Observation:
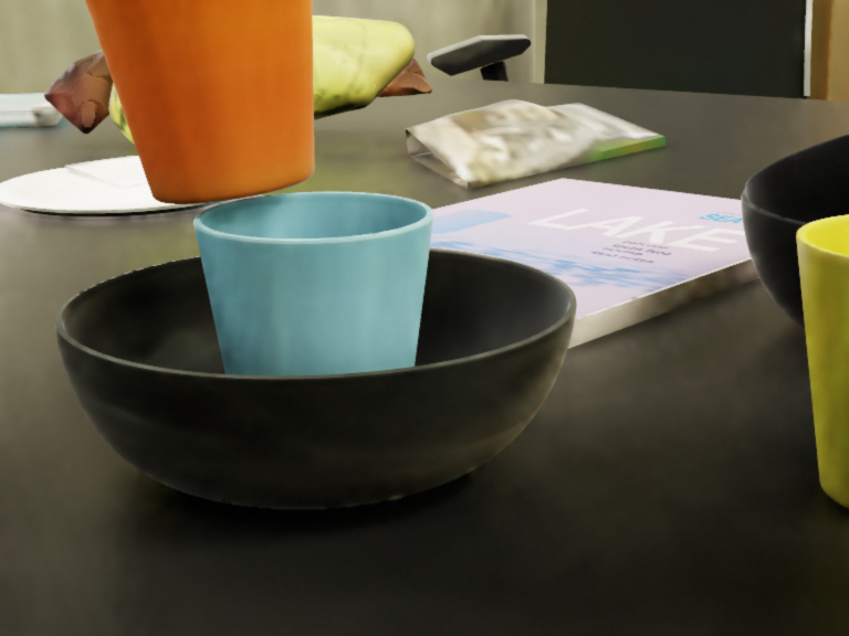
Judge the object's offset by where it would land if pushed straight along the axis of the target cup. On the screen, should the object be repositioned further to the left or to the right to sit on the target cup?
It should be repositioned further to the right.

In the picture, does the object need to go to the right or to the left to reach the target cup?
It needs to go to the right.

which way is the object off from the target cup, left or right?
left

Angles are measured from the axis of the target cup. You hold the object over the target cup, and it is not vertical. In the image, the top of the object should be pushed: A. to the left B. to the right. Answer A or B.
B

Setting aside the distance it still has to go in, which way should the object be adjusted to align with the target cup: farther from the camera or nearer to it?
Nearer

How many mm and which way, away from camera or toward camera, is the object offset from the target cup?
21.4 mm away from the camera.

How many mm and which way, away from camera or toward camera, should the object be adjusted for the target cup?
21.4 mm toward the camera.
